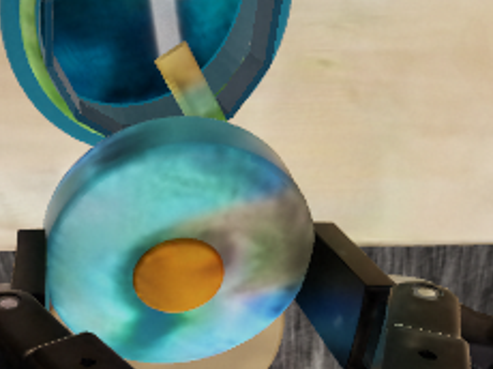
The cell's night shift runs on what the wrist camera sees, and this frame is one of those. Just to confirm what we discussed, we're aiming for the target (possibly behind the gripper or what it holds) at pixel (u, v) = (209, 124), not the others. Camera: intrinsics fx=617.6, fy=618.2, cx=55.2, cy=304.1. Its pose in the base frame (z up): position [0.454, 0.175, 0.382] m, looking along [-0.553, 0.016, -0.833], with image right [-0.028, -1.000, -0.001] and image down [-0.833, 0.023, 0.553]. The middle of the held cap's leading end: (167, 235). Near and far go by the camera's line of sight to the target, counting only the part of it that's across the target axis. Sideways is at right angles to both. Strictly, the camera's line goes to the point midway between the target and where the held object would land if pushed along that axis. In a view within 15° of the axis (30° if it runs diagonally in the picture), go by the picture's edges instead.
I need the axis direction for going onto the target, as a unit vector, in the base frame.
[0.00, 0.00, -1.00]
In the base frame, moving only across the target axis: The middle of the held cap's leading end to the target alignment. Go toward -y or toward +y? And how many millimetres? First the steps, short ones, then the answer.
Move to the right ≈ 22.4 mm, along [0.46, -0.89, 0.00]
Move further from the camera ≈ -16.6 mm, along [-0.89, -0.46, 0.00]
y: 22.4 × -0.89 + -16.6 × -0.46 = -12.3 mm
=> -y, 12.3 mm
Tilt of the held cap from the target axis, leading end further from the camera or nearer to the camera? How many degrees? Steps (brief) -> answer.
Leading end at (167, 235)
20 mm back along its center line: (180, 279)
If it were straight, that would be at (179, 273)
The difference has a component of 6.2 px further from the camera
At about 3.41 px/mm, that's 6.2 / 3.41 = 1.8 mm
Its back end leans asin(1.8 / 20) = 5° that way, so its leading end points nearer to the camera
=> nearer, 5 degrees
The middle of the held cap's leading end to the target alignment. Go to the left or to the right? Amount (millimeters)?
right, 22.4 mm
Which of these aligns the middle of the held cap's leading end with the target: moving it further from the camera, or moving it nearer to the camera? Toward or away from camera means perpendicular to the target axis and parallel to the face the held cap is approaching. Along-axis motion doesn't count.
nearer
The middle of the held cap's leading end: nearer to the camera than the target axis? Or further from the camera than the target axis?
further
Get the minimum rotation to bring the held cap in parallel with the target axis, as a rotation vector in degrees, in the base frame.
[-1, 5, 0]
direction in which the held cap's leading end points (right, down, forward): [-0.01, -0.63, 0.78]
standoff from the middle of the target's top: 17.2 mm
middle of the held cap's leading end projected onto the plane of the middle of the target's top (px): (159, 209)
